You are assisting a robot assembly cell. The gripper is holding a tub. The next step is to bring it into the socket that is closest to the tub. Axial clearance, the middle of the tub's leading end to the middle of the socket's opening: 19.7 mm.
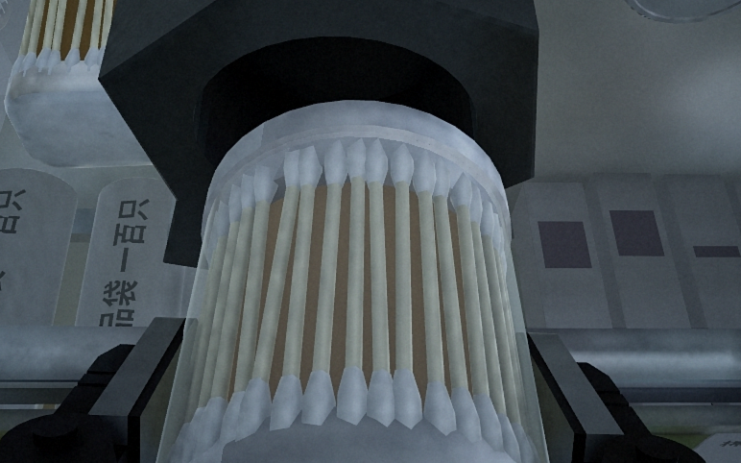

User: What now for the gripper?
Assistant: Swing the tub's back end 14 deg away from the viewer, pivoting on its leading end. Shift the tub 4.4 mm to the left and 0.9 mm toward the viewer. Then guide it straight in.
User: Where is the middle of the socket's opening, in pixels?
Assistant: (336, 135)
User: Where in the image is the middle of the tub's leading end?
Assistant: (357, 216)
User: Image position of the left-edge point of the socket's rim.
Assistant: (193, 134)
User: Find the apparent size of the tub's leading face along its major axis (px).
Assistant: 298 px
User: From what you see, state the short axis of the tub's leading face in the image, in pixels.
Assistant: 212 px
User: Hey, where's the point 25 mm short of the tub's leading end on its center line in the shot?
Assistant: (356, 316)
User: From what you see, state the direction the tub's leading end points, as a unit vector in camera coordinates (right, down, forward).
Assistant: [-0.02, -0.65, 0.76]
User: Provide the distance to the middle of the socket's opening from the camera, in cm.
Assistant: 17.2 cm
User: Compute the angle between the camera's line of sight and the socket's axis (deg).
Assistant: 53 deg
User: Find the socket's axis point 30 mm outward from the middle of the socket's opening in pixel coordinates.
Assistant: (335, 259)
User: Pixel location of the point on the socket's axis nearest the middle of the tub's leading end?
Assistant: (335, 214)
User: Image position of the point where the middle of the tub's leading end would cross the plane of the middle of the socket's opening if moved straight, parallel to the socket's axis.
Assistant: (357, 137)
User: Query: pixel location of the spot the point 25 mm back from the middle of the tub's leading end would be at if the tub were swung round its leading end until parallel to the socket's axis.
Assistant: (358, 333)
